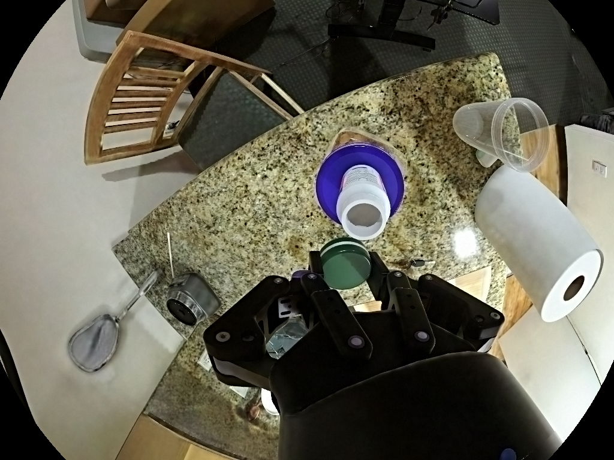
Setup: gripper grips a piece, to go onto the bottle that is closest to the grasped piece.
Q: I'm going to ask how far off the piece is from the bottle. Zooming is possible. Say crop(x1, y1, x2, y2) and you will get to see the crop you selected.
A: crop(280, 180, 420, 320)
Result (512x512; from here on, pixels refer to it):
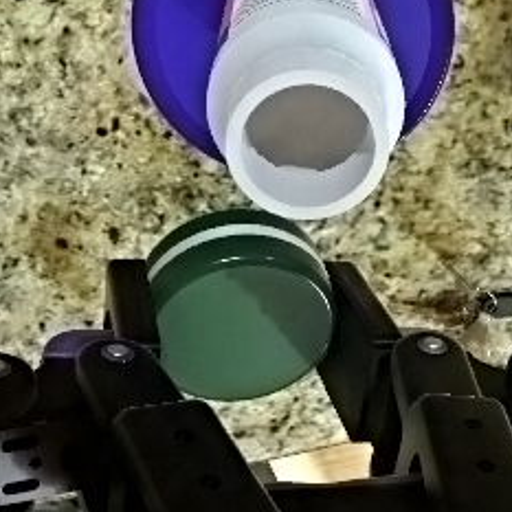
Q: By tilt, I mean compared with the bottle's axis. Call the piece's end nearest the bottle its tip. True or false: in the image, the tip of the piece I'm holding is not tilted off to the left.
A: False
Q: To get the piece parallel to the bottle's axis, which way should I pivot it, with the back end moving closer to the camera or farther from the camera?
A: Closer
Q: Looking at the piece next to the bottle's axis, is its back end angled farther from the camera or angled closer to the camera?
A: Farther
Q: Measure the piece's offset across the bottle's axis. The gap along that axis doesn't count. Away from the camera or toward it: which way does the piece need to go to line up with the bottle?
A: toward
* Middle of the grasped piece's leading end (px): (231, 287)
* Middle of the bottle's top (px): (307, 148)
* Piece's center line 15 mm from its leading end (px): (241, 336)
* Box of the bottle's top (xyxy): [224, 69, 390, 220]
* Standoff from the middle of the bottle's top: 33 mm
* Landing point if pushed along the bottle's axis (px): (240, 206)
